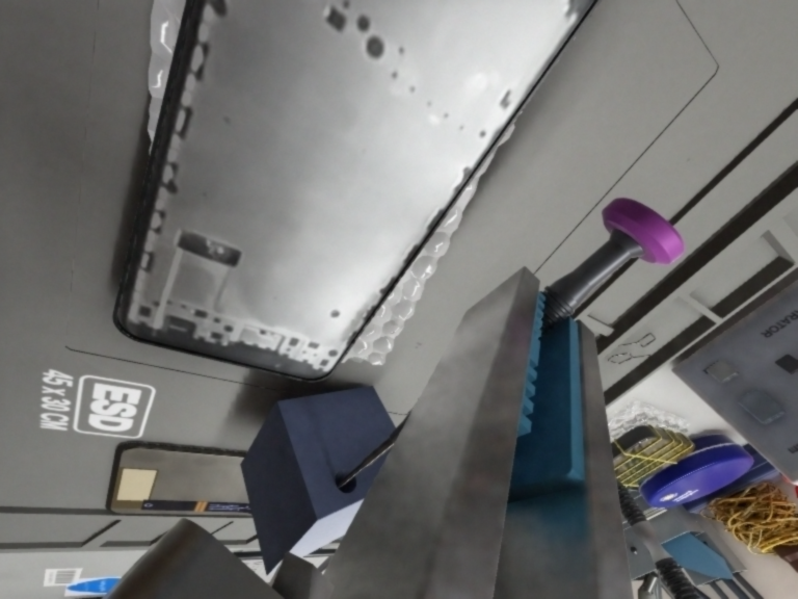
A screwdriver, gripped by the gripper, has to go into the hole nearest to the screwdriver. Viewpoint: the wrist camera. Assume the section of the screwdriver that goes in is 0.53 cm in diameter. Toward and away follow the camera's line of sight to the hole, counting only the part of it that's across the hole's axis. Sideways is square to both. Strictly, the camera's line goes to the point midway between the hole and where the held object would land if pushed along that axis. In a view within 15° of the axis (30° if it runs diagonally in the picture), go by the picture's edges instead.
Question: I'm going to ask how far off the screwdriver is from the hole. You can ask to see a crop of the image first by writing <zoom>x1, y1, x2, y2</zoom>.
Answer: <zoom>280, 420, 390, 530</zoom>
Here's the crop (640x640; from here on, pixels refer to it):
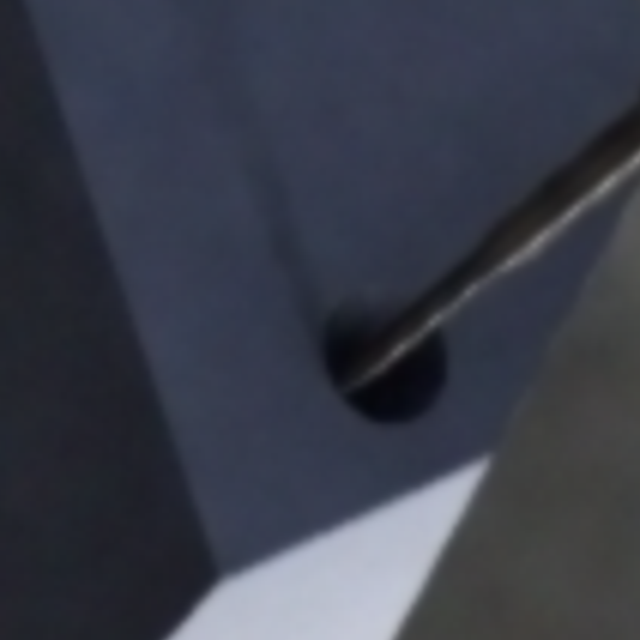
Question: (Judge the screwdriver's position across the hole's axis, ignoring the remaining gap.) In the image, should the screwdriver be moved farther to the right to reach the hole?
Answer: Yes
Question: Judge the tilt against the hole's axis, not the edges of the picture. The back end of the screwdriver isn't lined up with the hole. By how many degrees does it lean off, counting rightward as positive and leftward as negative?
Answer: +7°
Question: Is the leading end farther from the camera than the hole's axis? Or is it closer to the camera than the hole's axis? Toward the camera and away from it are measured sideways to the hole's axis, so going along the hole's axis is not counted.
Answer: closer
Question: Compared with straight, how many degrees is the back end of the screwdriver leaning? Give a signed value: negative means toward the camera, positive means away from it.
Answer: +11°
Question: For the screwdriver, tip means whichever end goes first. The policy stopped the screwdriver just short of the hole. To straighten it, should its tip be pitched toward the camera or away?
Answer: Its tip should be pitched away from the camera.
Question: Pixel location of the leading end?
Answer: (339, 385)
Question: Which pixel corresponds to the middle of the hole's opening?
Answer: (386, 352)
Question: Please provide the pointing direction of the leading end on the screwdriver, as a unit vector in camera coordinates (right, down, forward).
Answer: [-0.66, 0.68, 0.30]
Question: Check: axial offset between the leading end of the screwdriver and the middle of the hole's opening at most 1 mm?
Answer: yes
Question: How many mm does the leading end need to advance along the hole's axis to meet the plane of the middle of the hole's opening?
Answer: 0.3 mm
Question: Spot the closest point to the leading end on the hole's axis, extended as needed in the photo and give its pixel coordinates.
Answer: (388, 350)
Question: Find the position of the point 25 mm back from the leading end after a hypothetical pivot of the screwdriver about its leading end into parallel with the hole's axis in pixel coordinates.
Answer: (532, 165)
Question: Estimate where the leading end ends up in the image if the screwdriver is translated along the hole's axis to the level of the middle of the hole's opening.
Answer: (337, 387)
